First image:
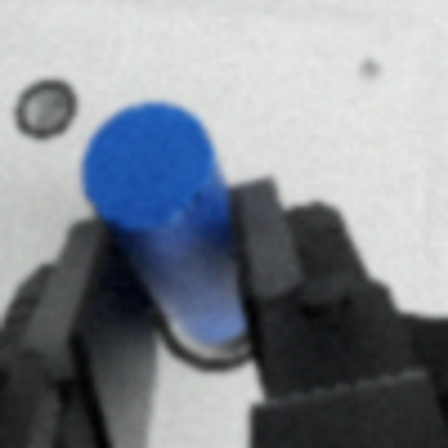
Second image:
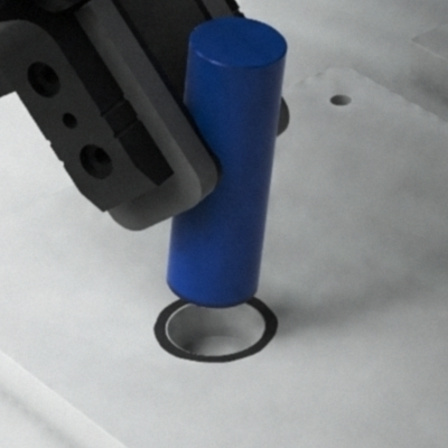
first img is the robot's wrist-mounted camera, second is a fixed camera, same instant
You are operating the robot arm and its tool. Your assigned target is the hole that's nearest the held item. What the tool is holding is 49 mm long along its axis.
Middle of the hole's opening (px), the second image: (215,326)

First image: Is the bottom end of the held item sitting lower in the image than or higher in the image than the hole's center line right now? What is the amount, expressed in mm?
0 mm

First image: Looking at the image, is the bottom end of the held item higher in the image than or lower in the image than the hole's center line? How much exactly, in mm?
0 mm
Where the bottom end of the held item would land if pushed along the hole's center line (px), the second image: (213,326)
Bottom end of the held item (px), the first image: (213,293)
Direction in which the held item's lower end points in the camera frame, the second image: [-0.05, 0.82, 0.57]
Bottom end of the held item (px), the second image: (211,283)
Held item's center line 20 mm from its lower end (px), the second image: (222,187)

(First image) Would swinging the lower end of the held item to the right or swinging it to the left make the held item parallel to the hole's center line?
Left

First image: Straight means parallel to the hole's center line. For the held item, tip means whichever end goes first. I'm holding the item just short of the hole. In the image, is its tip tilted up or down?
Down

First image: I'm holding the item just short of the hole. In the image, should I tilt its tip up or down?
Up
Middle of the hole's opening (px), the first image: (217,303)
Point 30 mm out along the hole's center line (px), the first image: (196,261)
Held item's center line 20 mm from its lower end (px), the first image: (190,248)
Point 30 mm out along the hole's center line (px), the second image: (209,181)
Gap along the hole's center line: 9 mm
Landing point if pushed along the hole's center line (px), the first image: (219,304)

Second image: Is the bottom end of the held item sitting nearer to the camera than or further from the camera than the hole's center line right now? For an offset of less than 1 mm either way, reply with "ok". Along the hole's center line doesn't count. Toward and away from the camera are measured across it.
ok
